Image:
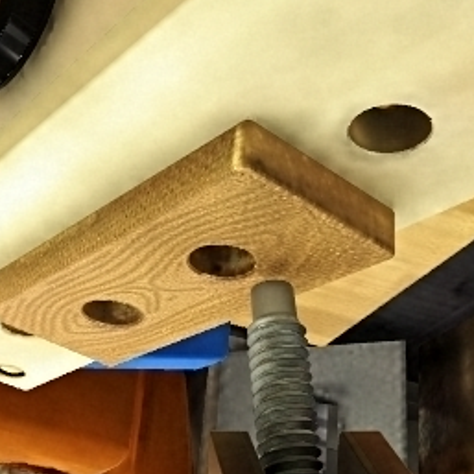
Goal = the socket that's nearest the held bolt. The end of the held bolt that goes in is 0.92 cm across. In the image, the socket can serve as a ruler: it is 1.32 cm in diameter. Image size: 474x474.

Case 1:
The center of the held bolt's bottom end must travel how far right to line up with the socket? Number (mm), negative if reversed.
-10.0
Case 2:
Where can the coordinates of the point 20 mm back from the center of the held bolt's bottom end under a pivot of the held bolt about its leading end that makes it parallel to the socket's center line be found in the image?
(265, 383)
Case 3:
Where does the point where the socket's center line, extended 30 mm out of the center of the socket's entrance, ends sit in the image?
(209, 404)
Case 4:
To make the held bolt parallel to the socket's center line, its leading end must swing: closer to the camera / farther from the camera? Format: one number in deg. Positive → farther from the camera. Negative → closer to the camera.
-2
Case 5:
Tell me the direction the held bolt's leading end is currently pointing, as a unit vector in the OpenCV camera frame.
[0.00, -0.89, 0.46]
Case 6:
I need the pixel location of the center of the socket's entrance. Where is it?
(221, 262)
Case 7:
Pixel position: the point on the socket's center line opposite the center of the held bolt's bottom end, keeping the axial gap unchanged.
(220, 282)
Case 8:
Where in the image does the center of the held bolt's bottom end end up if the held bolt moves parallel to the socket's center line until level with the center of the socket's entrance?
(272, 269)
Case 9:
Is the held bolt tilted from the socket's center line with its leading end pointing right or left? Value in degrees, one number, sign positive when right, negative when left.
-8
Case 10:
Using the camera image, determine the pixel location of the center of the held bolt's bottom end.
(271, 288)
